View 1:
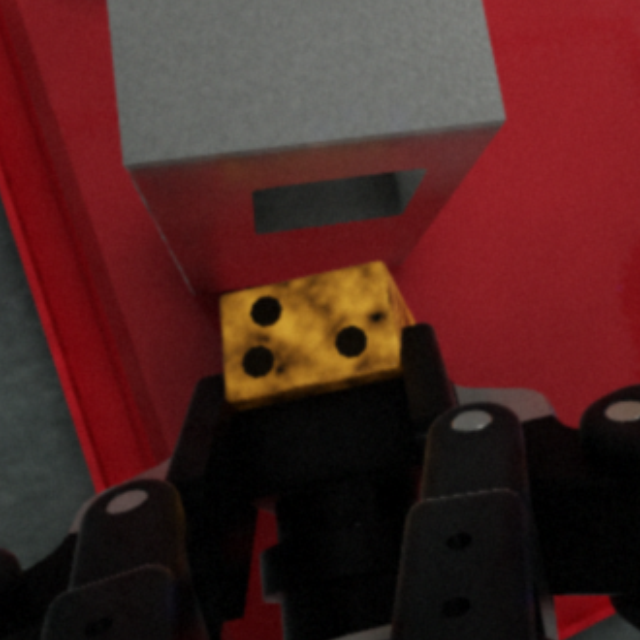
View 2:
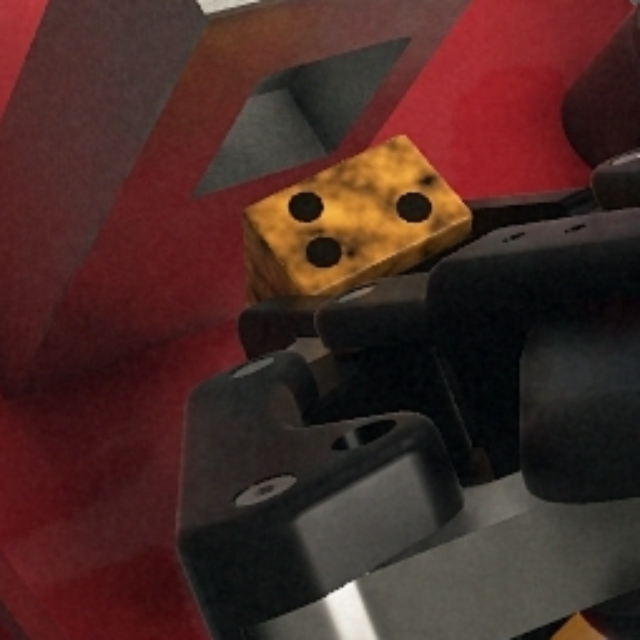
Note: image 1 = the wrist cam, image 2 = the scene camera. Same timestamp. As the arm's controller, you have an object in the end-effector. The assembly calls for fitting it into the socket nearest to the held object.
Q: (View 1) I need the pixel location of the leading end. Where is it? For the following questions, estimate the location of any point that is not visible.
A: (324, 308)

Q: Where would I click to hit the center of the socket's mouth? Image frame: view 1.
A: (335, 203)

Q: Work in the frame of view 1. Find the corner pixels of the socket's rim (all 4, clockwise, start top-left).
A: (251, 189), (429, 167), (402, 214), (255, 234)

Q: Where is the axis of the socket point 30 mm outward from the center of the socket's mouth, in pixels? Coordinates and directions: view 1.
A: (361, 372)

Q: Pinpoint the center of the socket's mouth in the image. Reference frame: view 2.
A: (300, 117)

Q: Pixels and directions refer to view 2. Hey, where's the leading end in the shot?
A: (322, 235)

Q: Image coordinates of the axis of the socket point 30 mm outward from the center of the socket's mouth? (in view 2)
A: (398, 279)

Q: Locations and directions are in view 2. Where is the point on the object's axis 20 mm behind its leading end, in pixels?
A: (395, 330)

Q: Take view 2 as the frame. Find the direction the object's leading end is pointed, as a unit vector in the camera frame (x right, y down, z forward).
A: [-0.50, -0.63, 0.59]

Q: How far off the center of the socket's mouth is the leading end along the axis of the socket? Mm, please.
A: 17 mm

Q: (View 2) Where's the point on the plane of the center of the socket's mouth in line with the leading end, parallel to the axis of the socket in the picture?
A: (267, 143)

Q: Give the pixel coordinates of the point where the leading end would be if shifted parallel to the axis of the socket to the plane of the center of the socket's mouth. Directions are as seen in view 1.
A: (310, 213)

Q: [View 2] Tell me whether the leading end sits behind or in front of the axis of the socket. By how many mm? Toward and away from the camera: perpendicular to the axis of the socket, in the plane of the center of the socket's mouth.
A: 2 mm behind

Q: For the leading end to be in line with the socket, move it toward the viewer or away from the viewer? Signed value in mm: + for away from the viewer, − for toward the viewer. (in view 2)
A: -2

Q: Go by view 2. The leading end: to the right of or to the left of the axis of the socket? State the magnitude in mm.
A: 6 mm left

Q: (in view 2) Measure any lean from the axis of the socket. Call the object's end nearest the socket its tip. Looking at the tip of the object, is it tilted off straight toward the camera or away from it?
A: Away

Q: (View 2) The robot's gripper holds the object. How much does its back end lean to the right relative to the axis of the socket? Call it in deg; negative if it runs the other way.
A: 6

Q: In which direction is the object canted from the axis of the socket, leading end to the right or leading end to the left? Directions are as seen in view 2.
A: left

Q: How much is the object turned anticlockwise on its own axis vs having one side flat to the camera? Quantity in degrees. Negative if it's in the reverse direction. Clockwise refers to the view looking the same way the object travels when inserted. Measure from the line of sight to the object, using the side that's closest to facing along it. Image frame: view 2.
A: -22

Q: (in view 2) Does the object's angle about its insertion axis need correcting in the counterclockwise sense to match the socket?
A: No.
